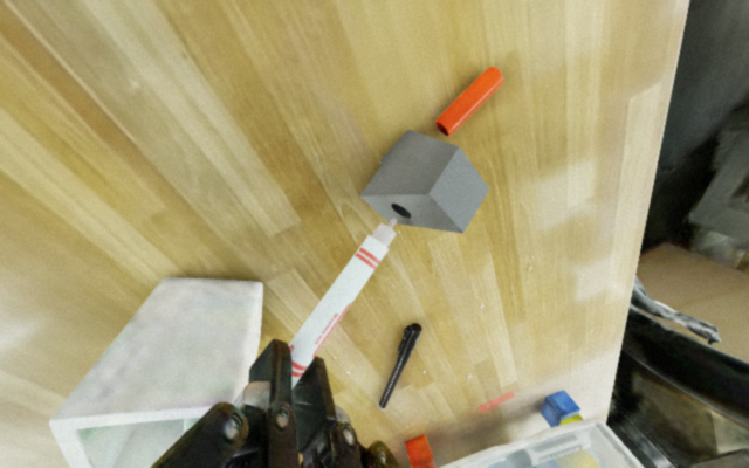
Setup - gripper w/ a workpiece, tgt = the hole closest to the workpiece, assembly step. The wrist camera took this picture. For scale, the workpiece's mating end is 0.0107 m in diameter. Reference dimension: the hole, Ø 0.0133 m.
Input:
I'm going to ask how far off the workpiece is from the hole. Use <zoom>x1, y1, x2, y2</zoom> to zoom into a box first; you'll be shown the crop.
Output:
<zoom>300, 180, 420, 300</zoom>
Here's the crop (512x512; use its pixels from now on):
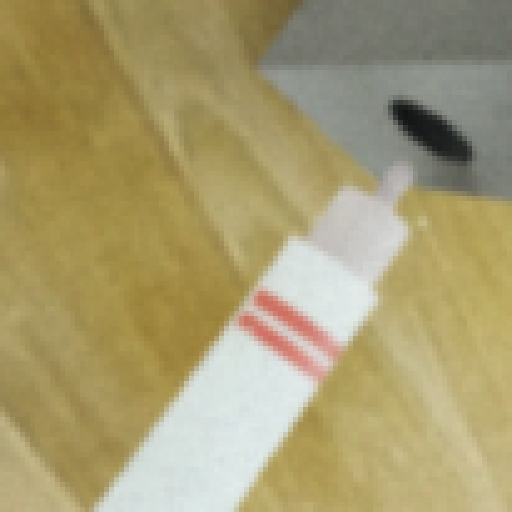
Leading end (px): x=408, y=163
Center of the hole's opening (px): x=431, y=132
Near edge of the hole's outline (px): x=441, y=118
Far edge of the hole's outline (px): x=422, y=146
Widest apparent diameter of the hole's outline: 100 px
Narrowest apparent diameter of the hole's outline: 33 px
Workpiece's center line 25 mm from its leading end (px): x=301, y=315
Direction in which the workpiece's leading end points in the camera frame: [0.58, -0.80, 0.15]
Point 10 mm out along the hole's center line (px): x=391, y=193
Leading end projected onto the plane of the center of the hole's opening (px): x=425, y=137
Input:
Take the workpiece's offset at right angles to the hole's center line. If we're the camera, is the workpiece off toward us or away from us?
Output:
away from us
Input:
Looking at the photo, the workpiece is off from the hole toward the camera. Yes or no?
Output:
No
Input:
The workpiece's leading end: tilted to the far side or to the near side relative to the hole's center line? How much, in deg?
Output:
3° to the near side
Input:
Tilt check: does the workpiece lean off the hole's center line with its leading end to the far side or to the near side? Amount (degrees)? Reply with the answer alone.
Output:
3° to the near side
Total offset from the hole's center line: 3.1 mm
